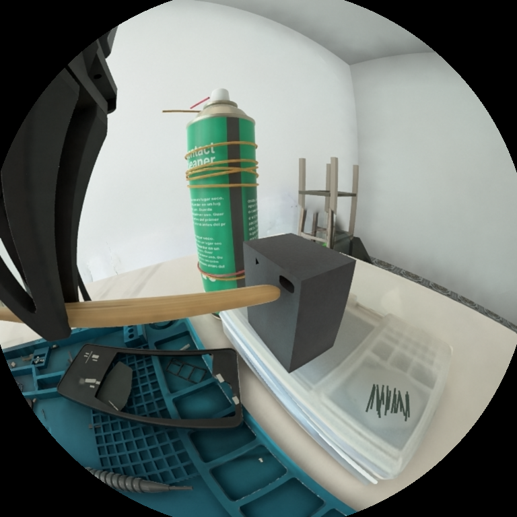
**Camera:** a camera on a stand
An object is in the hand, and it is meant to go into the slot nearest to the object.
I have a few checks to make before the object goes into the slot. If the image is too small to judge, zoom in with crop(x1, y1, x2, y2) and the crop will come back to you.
crop(170, 250, 320, 400)
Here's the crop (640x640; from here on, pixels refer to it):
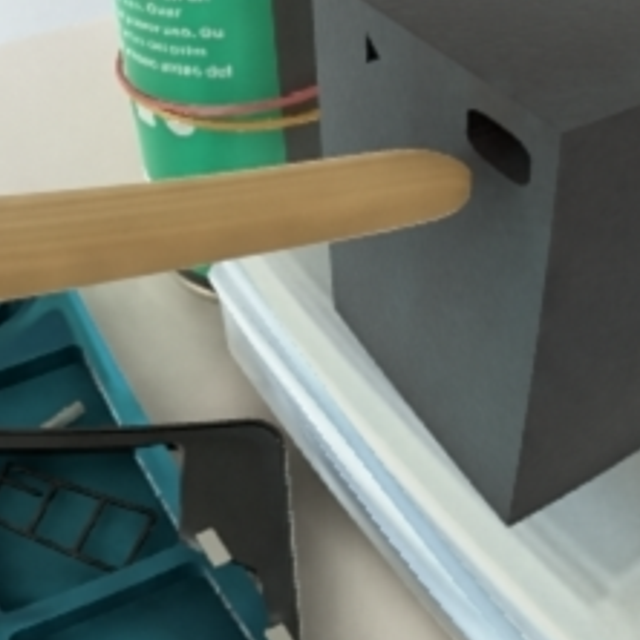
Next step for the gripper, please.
Swing the object's tail end 7.2° toward the bottom of the picture and 3.8° to the far side, pivoting on its leading end. Shift the object 0.0017 m toward the top of the picture and 0.0030 m to the near side. Then push it straight in.
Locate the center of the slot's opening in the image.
(496, 146)
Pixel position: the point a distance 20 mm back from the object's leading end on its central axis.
(281, 206)
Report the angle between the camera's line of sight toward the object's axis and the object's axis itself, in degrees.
58.1
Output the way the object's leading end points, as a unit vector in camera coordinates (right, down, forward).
[0.89, -0.07, 0.46]
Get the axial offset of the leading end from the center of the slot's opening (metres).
0.0031
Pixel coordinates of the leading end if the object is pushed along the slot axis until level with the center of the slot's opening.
(488, 166)
